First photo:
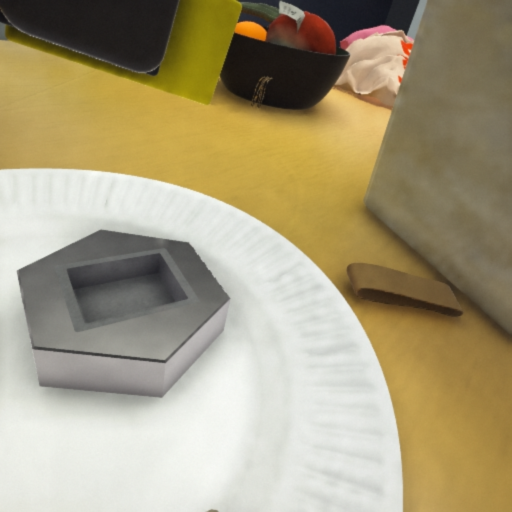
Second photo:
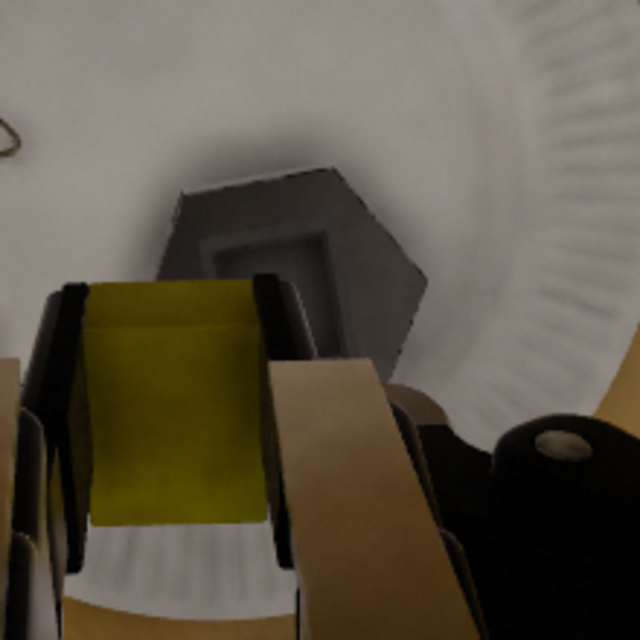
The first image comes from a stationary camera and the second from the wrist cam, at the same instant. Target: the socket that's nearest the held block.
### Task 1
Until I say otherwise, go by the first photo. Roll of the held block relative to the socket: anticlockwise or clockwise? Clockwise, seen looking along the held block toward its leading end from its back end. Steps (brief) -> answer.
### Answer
Across its leading end, its midline runs from (10, 24) to (192, 87)
Matched to the socket, that would run from (11, 27) to (188, 83)
So it's rolled about 9° clockwise
Final answer: Clockwise

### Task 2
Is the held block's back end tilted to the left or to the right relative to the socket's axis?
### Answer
Right

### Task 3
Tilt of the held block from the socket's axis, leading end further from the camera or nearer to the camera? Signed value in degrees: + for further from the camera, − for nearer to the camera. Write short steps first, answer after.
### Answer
If it were straight, the held block would be seen about 79° from end-on
It's seen about 80° from end-on
Its back end leans 80 - 79 = 1° further from the camera, so its leading end points nearer to the camera
Final answer: -1

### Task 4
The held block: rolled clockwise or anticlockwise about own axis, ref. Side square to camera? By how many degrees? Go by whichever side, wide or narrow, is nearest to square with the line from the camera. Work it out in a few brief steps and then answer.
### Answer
Across its leading end, its midline runs from (10, 24) to (192, 87)
Square to the camera, that would run from (12, 22) to (194, 90)
So it's rolled about 8° anticlockwise
Final answer: Anticlockwise, 8°

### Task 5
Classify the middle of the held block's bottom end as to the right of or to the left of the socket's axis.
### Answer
Left

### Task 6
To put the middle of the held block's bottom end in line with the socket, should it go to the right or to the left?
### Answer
Right

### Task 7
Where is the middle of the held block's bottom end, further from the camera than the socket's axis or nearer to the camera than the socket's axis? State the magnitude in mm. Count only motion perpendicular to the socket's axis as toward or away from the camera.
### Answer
Nearer, 27.5 mm

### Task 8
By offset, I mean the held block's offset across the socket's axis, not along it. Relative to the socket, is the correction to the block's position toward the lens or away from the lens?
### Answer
Away from the lens

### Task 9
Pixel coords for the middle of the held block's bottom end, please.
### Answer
(112, 59)

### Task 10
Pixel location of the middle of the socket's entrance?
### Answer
(127, 283)

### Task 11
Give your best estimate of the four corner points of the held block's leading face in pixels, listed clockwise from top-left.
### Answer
(16, 11), (178, 70), (210, 107), (3, 40)

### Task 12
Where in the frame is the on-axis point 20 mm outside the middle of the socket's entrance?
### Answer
(127, 237)

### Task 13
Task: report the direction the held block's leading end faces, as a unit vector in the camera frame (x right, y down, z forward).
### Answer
[-0.38, 0.80, 0.47]

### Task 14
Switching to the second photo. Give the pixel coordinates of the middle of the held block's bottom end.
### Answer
(175, 372)

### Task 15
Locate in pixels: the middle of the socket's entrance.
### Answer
(281, 308)

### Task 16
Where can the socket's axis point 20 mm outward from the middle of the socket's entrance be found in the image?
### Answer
(292, 326)

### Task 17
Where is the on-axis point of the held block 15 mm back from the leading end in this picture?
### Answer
(175, 422)

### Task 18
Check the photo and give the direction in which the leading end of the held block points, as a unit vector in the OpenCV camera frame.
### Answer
[-0.01, -0.33, 0.94]

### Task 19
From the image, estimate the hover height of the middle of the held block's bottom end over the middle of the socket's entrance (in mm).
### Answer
78.7 mm

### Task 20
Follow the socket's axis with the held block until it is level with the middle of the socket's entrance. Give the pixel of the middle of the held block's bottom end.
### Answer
(172, 284)

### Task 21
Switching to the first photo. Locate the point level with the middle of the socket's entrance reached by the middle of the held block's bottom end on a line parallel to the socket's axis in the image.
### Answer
(115, 343)
